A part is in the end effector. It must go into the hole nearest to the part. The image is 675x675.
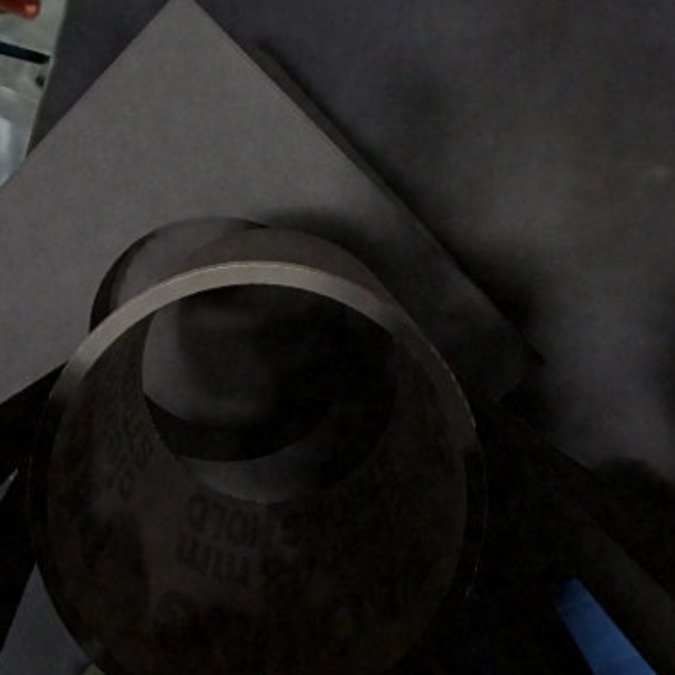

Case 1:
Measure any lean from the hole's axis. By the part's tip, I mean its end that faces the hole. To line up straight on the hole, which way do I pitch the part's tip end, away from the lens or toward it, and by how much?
Toward the lens, 10°
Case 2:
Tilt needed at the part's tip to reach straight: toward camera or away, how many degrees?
Toward, 10°
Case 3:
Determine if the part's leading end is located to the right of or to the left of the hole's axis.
right
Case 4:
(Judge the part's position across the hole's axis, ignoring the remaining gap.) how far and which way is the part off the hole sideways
17.2 mm right
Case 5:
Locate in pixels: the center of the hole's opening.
(218, 344)
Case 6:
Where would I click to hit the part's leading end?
(269, 370)
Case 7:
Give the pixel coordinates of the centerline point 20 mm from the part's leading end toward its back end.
(265, 408)
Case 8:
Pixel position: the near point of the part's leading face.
(301, 231)
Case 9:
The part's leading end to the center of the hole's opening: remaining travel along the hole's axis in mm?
10.1 mm
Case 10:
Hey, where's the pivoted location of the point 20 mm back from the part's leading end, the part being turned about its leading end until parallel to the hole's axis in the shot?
(263, 421)
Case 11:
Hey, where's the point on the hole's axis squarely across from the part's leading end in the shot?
(212, 363)
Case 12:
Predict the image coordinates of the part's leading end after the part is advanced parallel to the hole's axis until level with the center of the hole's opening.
(272, 350)
